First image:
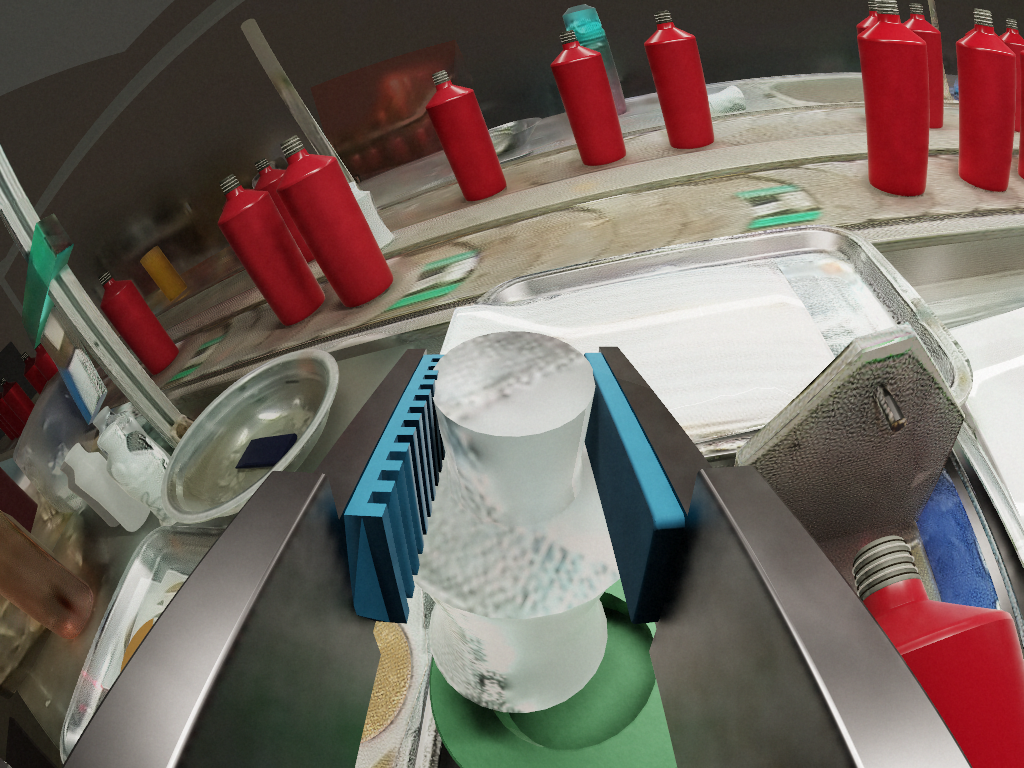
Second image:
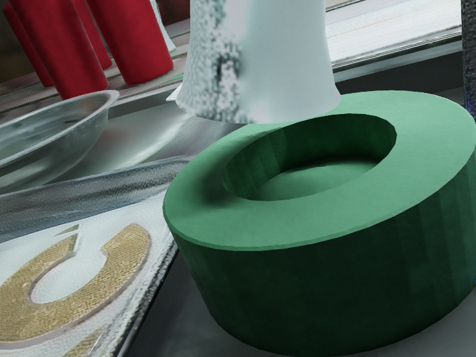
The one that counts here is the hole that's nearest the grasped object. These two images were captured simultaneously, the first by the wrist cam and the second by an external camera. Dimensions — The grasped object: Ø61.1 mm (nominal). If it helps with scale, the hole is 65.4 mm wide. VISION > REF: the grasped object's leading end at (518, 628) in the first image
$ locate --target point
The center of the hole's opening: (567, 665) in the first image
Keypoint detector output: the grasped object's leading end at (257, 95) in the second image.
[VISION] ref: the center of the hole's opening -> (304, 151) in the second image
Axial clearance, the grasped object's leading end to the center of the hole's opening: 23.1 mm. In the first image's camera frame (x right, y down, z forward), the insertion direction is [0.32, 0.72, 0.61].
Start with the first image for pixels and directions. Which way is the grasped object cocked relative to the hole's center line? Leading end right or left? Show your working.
Leading end at (518, 628)
50 mm back along its center line: (516, 560)
If it were straight, that would be at (458, 566)
The difference has a component of 55.6 px right
At about 3.68 px/mm, that's 55.6 / 3.68 = 15.1 mm
Its tail end leans asin(15.1 / 50) = 18° that way, so its leading end points left
Answer: Left

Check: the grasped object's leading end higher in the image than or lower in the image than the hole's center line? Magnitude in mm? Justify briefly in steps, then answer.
Leading end at (518, 628), hole at (567, 665)
Gap along the axis ≈ 23.1 mm
Pushed straight in, it lands at (536, 646)
Its miss has a component of 23.0 px up in the image
Scale that way ≈ 2.43 px/mm
Offset = 23.0 / 2.43 = 9.5 mm
Answer: Higher, 9.5 mm

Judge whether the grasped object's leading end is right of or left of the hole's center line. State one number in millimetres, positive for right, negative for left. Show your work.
Leading end at (518, 628), hole at (567, 665)
Gap along the axis ≈ 23.1 mm
Pushed straight in, it lands at (536, 646)
Its miss has a component of 30.4 px left
Scale that way ≈ 2.61 px/mm
Offset = 30.4 / 2.61 = 11.6 mm
Answer: -11.6
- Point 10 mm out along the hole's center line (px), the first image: (561, 659)
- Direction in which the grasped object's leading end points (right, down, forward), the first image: [0.02, 0.77, 0.64]
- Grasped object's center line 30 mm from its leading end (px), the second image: (257, 10)
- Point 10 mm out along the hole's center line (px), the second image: (297, 127)
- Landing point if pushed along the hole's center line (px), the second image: (275, 149)
